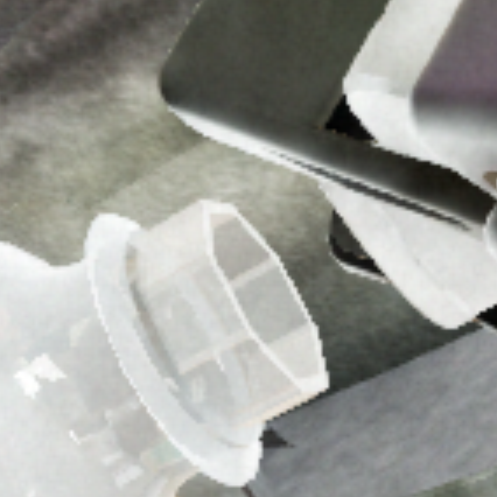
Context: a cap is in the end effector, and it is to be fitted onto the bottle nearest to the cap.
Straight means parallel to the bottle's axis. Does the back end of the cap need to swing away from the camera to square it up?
No
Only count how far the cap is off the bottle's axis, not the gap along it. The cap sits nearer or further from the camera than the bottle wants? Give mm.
Nearer, 14 mm.
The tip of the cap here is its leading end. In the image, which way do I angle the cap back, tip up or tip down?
Tip up
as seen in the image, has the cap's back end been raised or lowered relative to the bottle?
it's been raised.
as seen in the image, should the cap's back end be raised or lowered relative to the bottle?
it should be lowered.
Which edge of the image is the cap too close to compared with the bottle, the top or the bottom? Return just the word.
top
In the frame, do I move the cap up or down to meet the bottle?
down
